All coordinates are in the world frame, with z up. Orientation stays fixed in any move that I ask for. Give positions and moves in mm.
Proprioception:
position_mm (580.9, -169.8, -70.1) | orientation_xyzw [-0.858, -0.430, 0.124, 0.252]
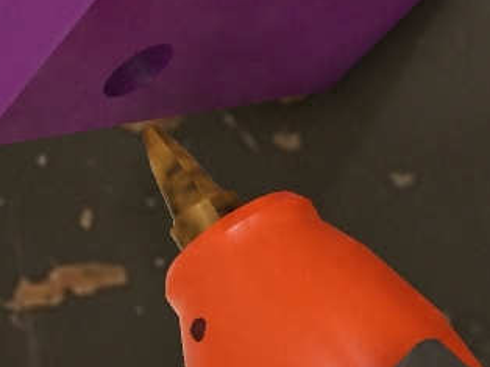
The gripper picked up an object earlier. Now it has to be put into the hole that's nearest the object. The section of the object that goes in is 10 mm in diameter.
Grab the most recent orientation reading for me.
[-0.858, -0.430, 0.124, 0.252]
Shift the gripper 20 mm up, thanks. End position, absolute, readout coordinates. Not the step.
(580.9, -169.8, -50.1)
